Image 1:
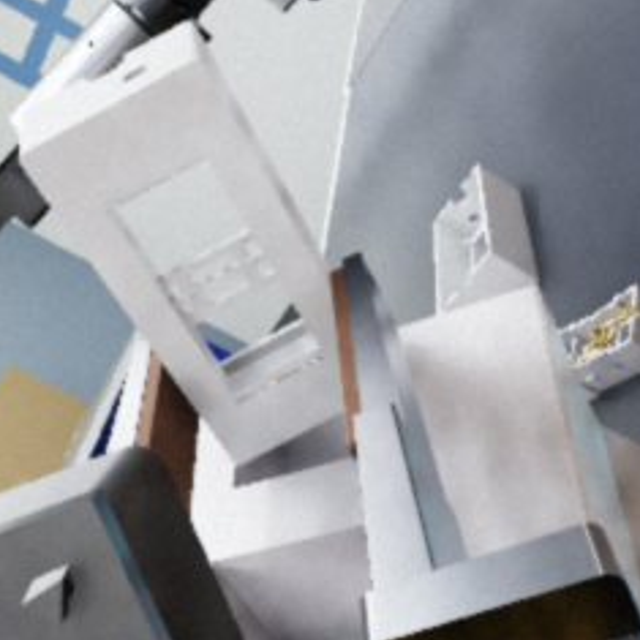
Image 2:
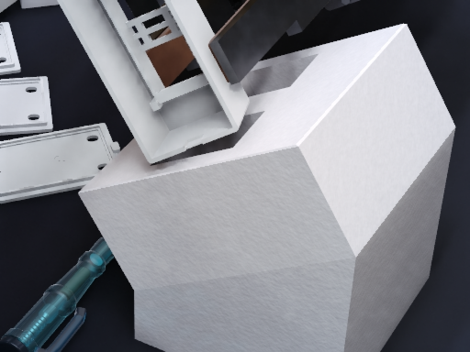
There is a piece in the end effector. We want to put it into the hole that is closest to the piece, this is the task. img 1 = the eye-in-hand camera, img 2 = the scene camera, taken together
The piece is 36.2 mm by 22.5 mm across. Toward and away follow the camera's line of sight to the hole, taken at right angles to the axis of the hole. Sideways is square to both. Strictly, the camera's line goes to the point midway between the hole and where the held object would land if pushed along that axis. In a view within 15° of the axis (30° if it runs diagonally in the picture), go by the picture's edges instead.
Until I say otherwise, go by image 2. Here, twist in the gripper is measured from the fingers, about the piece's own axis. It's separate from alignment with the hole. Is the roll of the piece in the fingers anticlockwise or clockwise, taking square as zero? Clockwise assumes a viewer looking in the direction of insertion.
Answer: Anticlockwise

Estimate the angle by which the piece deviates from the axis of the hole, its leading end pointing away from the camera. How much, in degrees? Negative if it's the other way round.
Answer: -0.7

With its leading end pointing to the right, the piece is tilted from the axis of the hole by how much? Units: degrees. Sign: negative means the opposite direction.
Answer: 0.3

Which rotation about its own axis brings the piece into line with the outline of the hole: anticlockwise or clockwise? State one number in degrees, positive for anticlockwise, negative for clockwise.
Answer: -17.8

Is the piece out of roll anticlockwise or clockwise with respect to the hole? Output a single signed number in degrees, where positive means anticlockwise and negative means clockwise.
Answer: 17.8

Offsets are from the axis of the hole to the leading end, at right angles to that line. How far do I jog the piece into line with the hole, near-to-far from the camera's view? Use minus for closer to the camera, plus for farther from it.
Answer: +4 mm

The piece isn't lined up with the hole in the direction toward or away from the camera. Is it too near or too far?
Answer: Too near
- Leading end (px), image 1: [300, 395]
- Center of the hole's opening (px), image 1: [317, 419]
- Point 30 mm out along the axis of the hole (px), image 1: [249, 314]
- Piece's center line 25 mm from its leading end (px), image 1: [246, 309]
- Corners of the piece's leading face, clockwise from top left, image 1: [219, 403], [363, 326], [393, 387], [232, 471]
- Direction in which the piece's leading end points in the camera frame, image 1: [0.44, 0.78, 0.45]
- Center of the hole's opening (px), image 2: [208, 138]
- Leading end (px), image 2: [202, 133]
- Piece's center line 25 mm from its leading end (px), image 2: [168, 72]
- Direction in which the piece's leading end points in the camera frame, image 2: [0.45, 0.83, 0.31]
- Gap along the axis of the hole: 4 mm
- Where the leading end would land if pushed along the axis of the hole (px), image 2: [207, 143]
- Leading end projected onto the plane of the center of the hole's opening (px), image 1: [309, 408]
